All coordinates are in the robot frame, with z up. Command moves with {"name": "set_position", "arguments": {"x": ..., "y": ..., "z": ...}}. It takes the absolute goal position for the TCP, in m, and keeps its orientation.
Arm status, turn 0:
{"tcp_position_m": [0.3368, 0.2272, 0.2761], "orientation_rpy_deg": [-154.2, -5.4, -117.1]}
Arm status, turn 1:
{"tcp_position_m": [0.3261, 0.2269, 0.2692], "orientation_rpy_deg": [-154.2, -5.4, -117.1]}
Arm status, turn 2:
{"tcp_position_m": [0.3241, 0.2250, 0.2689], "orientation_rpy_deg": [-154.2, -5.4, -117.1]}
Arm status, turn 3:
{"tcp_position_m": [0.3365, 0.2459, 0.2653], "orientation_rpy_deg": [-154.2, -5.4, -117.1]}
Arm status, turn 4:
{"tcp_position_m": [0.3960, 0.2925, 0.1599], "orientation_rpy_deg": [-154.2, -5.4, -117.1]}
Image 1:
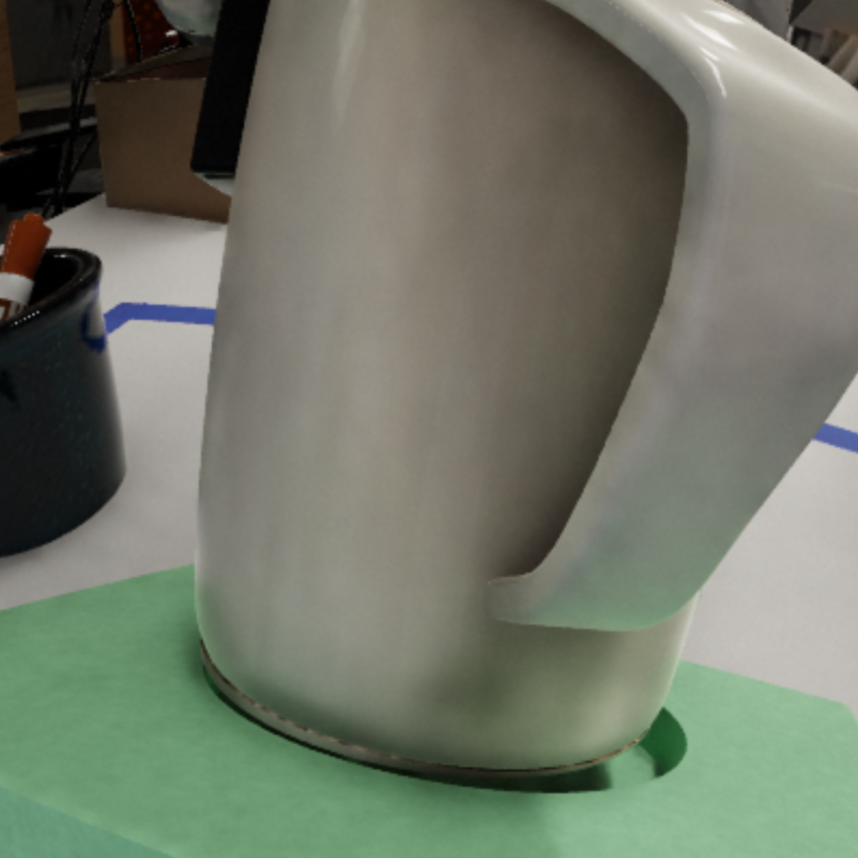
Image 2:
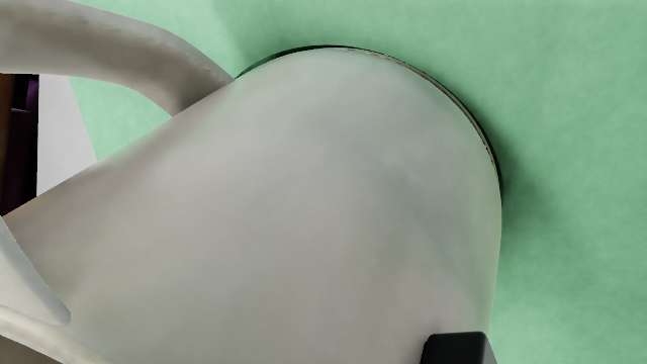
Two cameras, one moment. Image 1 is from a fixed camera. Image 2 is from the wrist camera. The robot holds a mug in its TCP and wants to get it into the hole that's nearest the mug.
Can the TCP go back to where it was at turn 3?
{"name": "set_position", "arguments": {"x": 0.3365, "y": 0.2459, "z": 0.2653}}

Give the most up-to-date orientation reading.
[-154.2, -5.4, -117.1]
